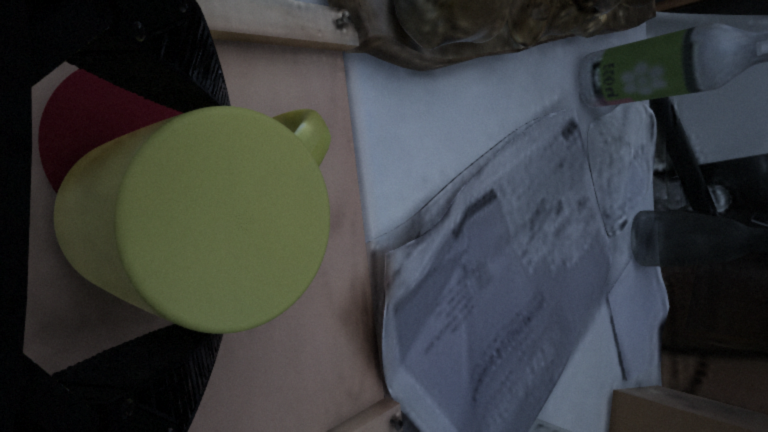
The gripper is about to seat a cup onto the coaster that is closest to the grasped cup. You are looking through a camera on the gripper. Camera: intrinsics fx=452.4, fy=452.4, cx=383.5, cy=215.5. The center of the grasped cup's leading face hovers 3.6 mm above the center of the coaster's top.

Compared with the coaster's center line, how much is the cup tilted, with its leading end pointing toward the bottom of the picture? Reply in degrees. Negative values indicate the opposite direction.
0

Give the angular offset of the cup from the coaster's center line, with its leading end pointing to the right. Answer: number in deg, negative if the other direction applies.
-3

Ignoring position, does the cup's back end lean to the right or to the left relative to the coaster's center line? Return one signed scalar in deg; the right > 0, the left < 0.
3

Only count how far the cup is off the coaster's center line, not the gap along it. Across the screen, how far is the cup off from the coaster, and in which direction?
3 mm to the left

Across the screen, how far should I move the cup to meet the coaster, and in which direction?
3 mm to the right

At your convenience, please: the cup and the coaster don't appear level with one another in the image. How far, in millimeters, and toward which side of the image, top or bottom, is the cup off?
Toward the bottom, 34 mm

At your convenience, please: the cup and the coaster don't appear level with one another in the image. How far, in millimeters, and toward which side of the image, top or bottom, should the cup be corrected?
Toward the top, 34 mm
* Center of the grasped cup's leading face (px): (149, 216)
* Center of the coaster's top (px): (152, 149)
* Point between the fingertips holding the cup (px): (230, 218)
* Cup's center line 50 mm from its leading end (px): (191, 219)
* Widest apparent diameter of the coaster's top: 206 px
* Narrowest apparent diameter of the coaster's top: 180 px
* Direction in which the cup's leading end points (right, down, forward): [-0.71, -0.02, 0.70]
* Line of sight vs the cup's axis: 18 degrees
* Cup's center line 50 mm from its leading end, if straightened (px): (184, 219)
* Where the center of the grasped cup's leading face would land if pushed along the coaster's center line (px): (147, 216)
